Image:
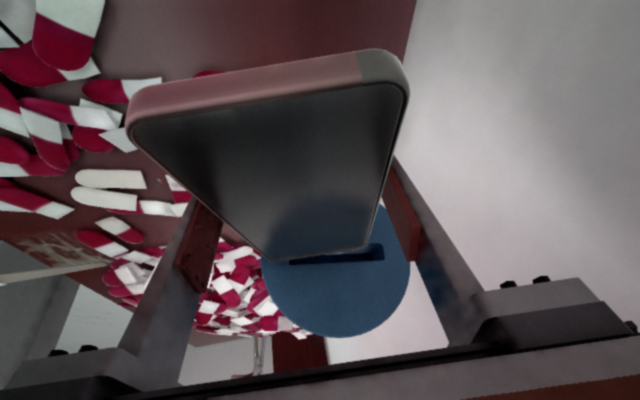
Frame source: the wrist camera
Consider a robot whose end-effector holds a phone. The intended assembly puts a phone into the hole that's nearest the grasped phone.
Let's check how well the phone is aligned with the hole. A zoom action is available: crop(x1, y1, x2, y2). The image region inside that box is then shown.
crop(240, 40, 600, 400)
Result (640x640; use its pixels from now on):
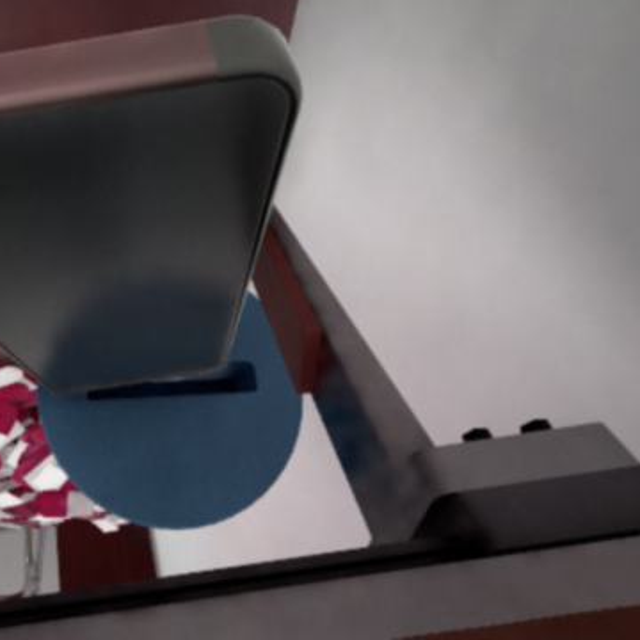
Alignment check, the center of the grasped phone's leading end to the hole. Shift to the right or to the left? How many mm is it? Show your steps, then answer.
Leading end at (137, 370), hole at (172, 379)
Gap along the axis ≈ 6.5 mm
Pushed straight in, it lands at (136, 374)
Its miss has a component of 36.0 px to the left
Scale that way ≈ 2.1 px/mm
Offset = 36.0 / 2.1 = 17.1 mm
So: 17.1 mm right
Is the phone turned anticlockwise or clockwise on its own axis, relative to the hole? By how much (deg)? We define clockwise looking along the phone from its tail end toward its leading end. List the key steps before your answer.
Across its leading end, its midline runs from (63, 382) to (212, 359)
Matched to the hole, that would run from (63, 377) to (213, 364)
So it's rolled about 4° anticlockwise
So: 4° anticlockwise
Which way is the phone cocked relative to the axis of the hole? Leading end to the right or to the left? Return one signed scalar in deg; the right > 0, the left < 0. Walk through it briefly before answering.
Leading end at (137, 370)
50 mm back along its center line: (125, 336)
If it were straight, that would be at (149, 337)
The difference has a component of 23.2 px to the left
At about 2.72 px/mm, that's 23.2 / 2.72 = 8.5 mm
Its tail end leans asin(8.5 / 50) = 10° that way, so its leading end points to the right
So: 10
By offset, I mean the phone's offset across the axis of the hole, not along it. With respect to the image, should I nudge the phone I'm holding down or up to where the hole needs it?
down
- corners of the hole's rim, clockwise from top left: (85, 367), (253, 360), (258, 391), (86, 400)
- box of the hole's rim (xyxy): [85, 360, 258, 400]
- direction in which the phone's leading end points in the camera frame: [0.08, 0.42, 0.90]
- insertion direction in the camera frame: [-0.09, 0.41, 0.91]
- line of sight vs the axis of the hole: 16°
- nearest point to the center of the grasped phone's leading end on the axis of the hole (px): (174, 376)
